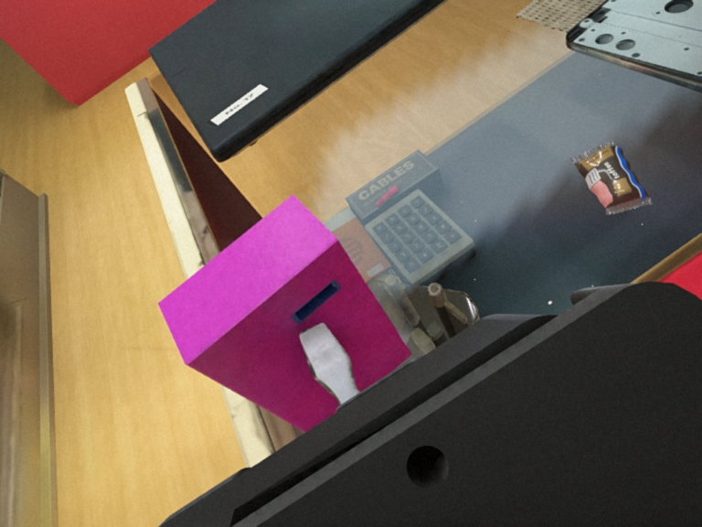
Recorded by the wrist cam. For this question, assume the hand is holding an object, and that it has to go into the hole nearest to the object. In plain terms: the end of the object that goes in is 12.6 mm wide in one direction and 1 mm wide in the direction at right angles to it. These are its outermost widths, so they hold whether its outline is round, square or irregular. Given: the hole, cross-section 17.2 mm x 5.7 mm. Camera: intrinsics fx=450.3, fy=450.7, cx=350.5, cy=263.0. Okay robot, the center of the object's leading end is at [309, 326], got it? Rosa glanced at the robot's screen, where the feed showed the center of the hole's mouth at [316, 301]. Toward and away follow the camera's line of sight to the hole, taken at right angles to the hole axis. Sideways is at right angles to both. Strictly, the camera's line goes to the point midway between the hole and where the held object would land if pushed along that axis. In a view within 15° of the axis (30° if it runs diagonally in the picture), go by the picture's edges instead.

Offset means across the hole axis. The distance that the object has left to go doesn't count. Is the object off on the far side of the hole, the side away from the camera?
Yes

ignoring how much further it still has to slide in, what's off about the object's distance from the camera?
it's too far

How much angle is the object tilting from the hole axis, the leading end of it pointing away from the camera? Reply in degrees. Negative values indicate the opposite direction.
-16

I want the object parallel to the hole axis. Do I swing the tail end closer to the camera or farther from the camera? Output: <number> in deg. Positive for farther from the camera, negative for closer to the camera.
-16

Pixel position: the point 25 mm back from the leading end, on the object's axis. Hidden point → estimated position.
[344, 387]

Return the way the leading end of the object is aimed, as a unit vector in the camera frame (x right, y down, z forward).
[-0.50, -0.77, 0.40]

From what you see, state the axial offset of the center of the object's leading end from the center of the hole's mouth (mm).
1.8 mm

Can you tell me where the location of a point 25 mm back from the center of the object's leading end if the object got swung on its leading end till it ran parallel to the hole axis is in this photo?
[347, 376]

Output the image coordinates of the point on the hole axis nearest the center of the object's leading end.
[318, 304]

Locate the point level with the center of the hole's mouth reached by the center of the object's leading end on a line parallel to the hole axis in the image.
[307, 323]

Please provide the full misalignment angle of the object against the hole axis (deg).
18°
